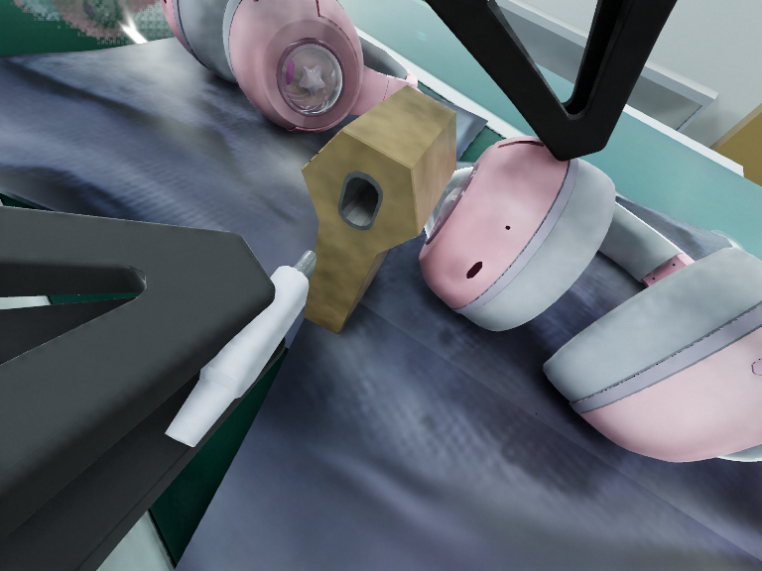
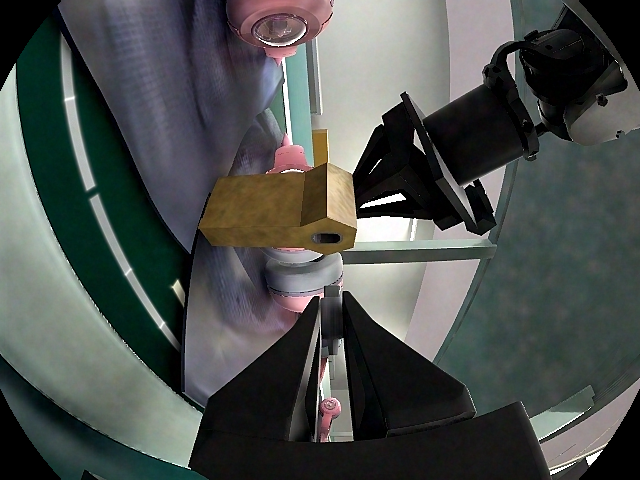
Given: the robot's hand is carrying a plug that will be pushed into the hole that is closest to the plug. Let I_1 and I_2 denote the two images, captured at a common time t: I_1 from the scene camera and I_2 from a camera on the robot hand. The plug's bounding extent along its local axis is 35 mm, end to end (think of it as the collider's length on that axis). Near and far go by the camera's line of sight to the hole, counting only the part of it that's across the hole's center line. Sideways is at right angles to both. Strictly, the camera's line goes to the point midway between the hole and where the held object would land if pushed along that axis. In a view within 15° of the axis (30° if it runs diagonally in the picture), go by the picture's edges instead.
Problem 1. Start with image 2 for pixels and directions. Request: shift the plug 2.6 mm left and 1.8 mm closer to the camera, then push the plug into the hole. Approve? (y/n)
No. Tilt the plug's back end 5° closer to the camera, pivoting on its leading end. Then make that move, and guide it straight in.
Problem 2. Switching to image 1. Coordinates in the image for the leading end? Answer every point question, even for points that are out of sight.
(309, 264)
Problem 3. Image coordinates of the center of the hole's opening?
(359, 203)
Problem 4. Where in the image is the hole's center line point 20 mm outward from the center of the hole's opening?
(321, 245)
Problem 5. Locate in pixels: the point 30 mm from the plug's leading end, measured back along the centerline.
(205, 405)
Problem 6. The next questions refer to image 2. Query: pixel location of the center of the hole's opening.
(326, 238)
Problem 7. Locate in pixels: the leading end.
(331, 286)
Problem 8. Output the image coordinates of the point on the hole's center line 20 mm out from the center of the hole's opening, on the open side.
(326, 270)
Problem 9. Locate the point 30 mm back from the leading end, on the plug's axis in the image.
(333, 345)
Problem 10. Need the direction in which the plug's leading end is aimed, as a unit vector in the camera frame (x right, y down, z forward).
[0.00, -0.86, 0.51]
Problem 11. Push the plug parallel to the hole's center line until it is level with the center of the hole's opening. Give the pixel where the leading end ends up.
(331, 240)
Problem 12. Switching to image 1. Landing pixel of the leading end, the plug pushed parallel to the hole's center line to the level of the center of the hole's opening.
(367, 198)
